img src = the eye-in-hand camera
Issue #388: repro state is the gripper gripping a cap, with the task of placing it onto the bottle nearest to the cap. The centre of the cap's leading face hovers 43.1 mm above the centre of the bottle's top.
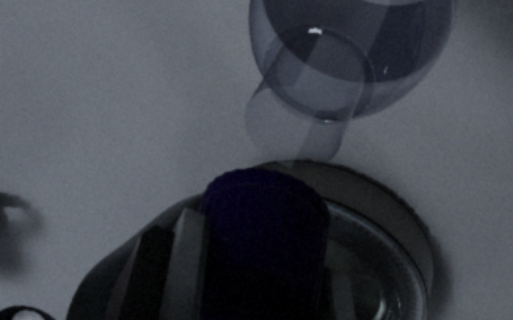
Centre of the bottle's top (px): (316, 77)
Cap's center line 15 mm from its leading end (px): (254, 263)
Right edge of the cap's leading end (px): (327, 228)
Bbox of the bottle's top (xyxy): [261, 27, 374, 124]
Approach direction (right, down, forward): [0.34, -0.56, 0.76]
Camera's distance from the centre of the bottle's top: 19.7 cm
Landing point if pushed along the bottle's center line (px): (315, 103)
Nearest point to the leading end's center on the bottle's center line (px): (266, 180)
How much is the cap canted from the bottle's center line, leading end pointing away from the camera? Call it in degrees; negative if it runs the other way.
-6.3
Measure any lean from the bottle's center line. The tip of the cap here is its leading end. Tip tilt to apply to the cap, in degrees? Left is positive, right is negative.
-10.4°
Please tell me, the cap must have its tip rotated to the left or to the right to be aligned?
To the right.
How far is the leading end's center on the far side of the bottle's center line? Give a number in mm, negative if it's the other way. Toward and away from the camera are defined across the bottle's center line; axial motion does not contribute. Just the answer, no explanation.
8
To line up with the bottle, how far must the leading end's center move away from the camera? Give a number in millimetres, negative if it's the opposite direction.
-8
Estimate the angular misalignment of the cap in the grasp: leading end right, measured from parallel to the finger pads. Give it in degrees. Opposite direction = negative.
0.1
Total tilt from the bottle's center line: 12.1°
